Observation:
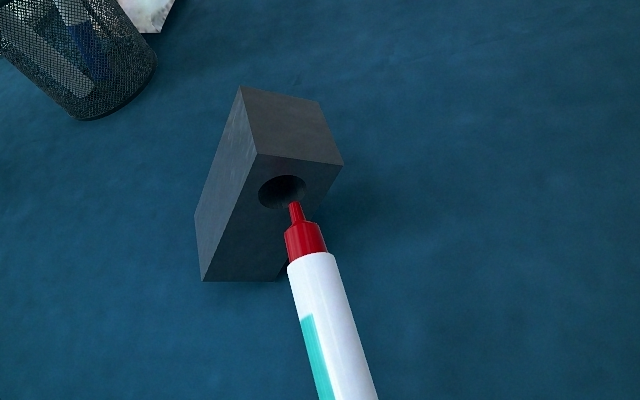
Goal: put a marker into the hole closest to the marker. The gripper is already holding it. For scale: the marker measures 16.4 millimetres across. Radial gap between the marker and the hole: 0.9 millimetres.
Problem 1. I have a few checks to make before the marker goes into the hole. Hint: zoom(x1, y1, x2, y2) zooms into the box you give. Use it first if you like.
zoom(130, 120, 400, 390)
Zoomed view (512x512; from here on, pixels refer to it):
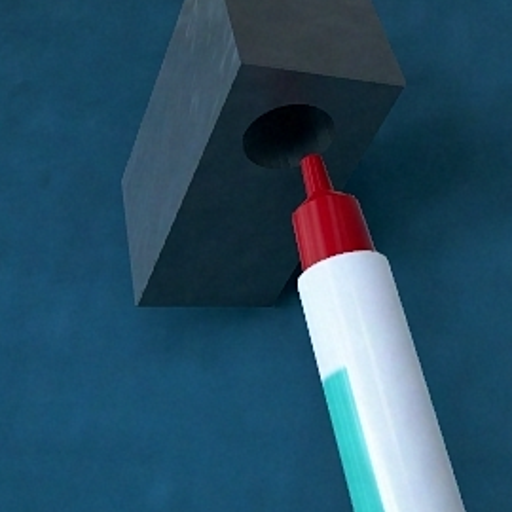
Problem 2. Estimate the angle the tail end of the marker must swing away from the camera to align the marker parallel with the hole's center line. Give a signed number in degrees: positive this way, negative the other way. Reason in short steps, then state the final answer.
If it were straight, the marker would be seen about 51° from end-on
It's seen about 62° from end-on
Its tail end leans 62 - 51 = 11° away from the camera, so its leading end points towards the camera
Final answer: -11
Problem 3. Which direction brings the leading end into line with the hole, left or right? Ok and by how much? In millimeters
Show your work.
Leading end at (311, 159), hole at (289, 137)
Gap along the axis ≈ 6.5 mm
Pushed straight in, it lands at (303, 134)
Its miss has a component of 14.9 px right
Scale that way ≈ 5.2 px/mm
Offset = 14.9 / 5.2 = 2.9 mm
Final answer: 2.9 mm left
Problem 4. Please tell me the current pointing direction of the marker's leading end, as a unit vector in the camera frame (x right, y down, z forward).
[-0.26, -0.85, 0.46]
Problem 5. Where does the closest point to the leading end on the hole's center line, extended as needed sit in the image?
(296, 163)
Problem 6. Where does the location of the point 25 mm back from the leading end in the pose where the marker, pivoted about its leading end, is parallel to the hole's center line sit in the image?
(343, 268)
